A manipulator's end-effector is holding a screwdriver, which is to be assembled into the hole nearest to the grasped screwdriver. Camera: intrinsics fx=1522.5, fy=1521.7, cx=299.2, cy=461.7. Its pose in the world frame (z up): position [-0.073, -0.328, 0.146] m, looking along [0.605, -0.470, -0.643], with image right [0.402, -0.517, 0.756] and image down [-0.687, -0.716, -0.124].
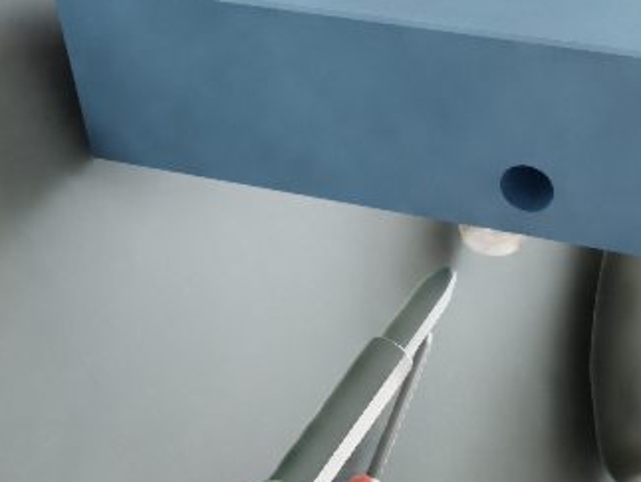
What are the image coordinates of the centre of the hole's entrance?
(526, 188)

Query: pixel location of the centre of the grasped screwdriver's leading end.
(450, 270)

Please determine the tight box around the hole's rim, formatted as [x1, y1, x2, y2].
[500, 165, 553, 211]

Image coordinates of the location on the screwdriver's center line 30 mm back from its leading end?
(303, 471)

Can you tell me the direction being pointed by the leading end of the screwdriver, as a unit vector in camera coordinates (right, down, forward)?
[0.56, -0.77, 0.31]

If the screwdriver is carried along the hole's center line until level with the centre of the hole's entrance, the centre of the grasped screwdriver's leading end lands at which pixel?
(482, 212)

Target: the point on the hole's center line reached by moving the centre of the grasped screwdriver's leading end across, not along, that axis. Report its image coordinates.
(495, 247)

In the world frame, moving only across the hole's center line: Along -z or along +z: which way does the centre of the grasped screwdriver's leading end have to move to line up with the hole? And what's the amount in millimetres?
+z, 7 mm

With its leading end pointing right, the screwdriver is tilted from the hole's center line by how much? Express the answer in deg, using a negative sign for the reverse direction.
6

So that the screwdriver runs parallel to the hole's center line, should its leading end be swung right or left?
left

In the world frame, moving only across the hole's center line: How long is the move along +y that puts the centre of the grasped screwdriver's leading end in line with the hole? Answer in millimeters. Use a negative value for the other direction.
1

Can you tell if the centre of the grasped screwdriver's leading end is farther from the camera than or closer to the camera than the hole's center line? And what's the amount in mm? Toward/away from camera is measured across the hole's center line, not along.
farther, 6 mm

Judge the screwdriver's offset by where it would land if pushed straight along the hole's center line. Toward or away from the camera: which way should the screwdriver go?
Toward the camera

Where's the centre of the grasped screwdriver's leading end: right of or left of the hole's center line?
left

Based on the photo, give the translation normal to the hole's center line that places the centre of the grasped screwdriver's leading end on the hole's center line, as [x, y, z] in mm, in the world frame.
[0.0, 1.5, 7.0]

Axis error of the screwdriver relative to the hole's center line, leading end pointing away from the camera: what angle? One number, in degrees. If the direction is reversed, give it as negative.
-19

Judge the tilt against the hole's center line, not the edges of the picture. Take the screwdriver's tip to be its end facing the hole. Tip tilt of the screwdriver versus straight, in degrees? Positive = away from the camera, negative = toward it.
-19°

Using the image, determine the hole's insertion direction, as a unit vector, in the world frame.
[1.00, 0.00, 0.00]
